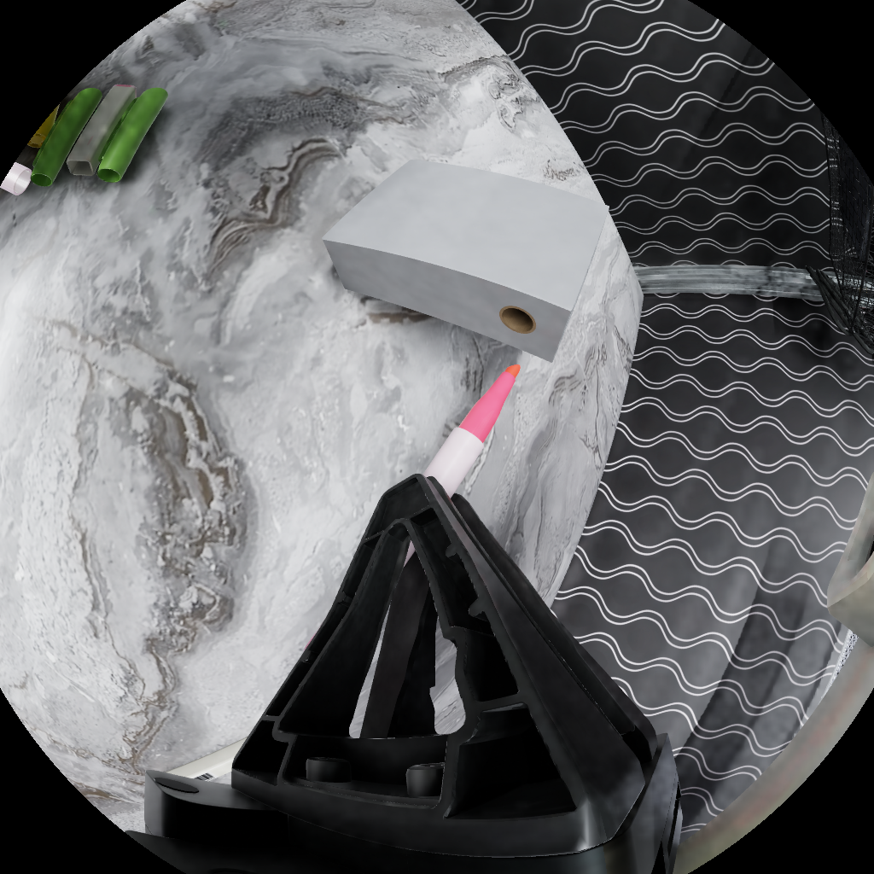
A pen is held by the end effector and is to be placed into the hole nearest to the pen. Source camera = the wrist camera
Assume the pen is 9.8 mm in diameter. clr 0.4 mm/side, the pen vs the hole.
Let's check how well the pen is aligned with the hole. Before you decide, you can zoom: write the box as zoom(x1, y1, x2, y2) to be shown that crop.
zoom(400, 240, 620, 460)
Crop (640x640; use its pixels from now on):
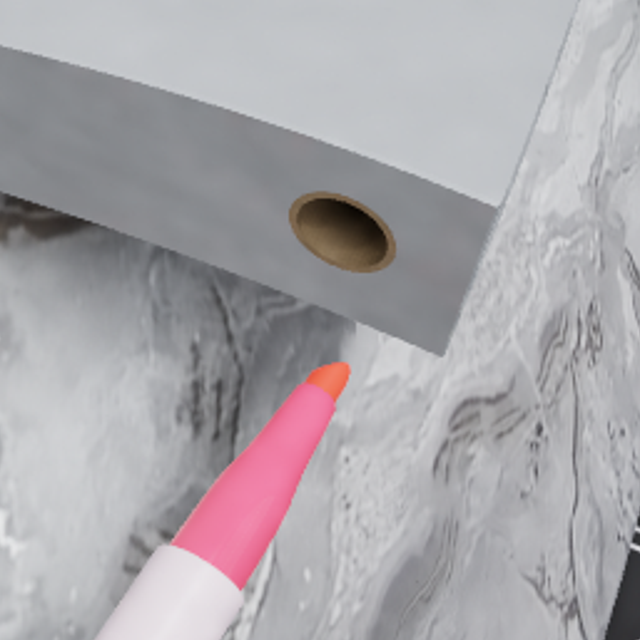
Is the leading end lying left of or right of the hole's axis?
Right
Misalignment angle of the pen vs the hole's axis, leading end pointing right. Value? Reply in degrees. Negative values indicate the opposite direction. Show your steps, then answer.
Leading end at (337, 363)
30 mm back along its center line: (184, 598)
If it were straight, that would be at (213, 613)
The difference has a component of 32.5 px left
At about 10.68 px/mm, that's 32.5 / 10.68 = 3.0 mm
Its back end leans asin(3.0 / 30) = 6° that way, so its leading end points right
So: 6
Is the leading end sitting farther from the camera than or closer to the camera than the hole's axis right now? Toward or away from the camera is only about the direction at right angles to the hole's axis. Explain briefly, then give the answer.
Leading end at (337, 363), hole at (341, 233)
Gap along the axis ≈ 13.1 mm
Pushed straight in, it lands at (381, 273)
Its miss has a component of 17.6 px farther from the camera
Scale that way ≈ 5.43 px/mm
Offset = 17.6 / 5.43 = 3.2 mm
So: Farther
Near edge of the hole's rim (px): (354, 205)
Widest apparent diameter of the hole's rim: 98 px
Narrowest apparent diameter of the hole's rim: 58 px
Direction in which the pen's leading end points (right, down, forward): [0.55, -0.80, 0.22]
